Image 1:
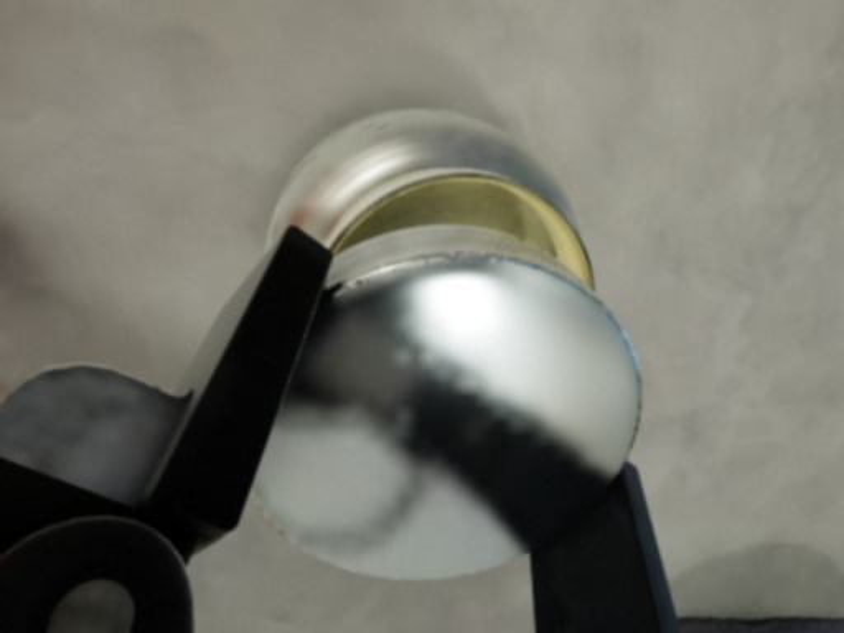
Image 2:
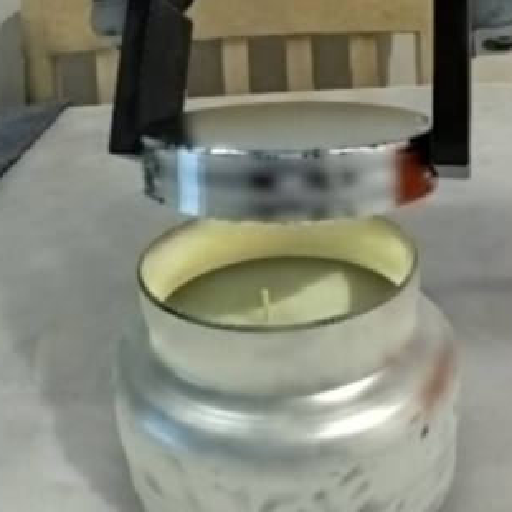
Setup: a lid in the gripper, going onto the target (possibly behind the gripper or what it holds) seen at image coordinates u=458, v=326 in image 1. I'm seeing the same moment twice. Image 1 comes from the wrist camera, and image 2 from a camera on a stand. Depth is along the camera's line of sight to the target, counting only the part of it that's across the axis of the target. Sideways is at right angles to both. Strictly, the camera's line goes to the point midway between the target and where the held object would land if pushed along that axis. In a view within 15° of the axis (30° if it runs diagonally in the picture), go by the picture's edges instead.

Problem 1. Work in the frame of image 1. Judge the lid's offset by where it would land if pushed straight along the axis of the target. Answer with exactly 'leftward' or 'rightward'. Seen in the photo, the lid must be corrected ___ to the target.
rightward
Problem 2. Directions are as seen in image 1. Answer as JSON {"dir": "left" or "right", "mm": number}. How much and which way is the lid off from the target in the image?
{"dir": "left", "mm": 10.0}
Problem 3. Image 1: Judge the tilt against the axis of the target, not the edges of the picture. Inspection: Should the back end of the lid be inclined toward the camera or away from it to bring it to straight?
The back end should be inclined 2° toward the camera.
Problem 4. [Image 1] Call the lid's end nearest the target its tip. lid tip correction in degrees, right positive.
-5
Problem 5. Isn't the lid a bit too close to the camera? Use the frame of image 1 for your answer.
No
